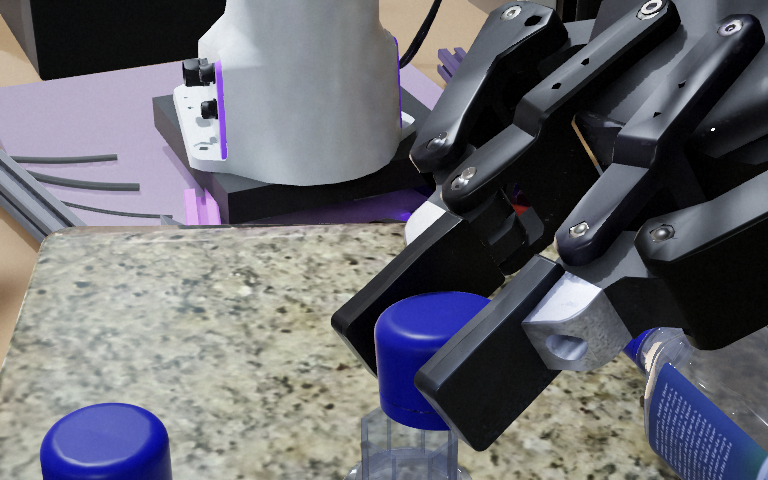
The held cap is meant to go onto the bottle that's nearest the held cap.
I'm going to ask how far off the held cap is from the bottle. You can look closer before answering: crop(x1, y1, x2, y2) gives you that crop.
crop(280, 140, 620, 480)
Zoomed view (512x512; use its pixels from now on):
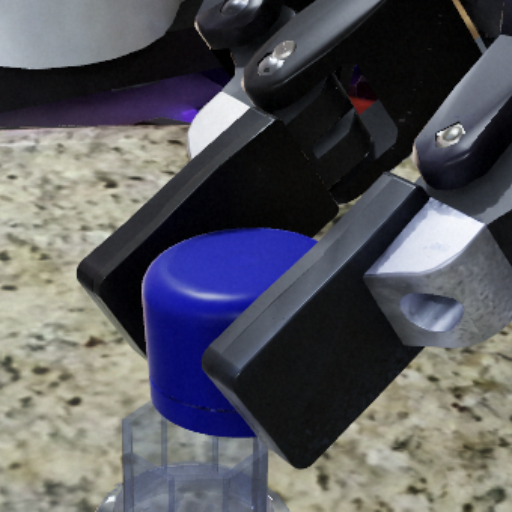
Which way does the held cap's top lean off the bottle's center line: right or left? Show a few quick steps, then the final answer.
Leading end at (250, 389)
20 mm back along its center line: (242, 263)
If it were straight, that would be at (255, 273)
The difference has a component of 12.8 px left
At about 7.09 px/mm, that's 12.8 / 7.09 = 1.8 mm
Its top leans asin(1.8 / 20) = 5° that way, so its leading end points right
Final answer: left
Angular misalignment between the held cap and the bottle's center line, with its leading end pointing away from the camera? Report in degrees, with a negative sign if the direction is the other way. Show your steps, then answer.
If it were straight, the held cap would be seen about 54° from end-on
It's seen about 62° from end-on
Its top leans 62 - 54 = 8° away from the camera, so its leading end points towards the camera
Final answer: -8
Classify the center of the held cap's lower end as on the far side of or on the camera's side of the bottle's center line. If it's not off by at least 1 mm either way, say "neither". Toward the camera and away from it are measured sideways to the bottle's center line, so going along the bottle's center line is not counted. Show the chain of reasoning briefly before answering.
Leading end at (250, 389), bottle at (194, 433)
Gap along the axis ≈ 17.7 mm
Pushed straight on, it lands at (247, 485)
Its miss has a component of 49.8 px towards the camera
Scale that way ≈ 4.09 px/mm
Offset = 49.8 / 4.09 = 12.2 mm
Final answer: camera's side
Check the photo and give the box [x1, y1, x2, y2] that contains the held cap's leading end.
[150, 344, 351, 438]
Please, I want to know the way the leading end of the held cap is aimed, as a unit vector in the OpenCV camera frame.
[0.08, 0.93, 0.35]
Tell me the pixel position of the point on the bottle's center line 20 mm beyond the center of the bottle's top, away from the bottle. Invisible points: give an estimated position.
(196, 327)
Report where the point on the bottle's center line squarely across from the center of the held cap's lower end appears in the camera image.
(196, 339)
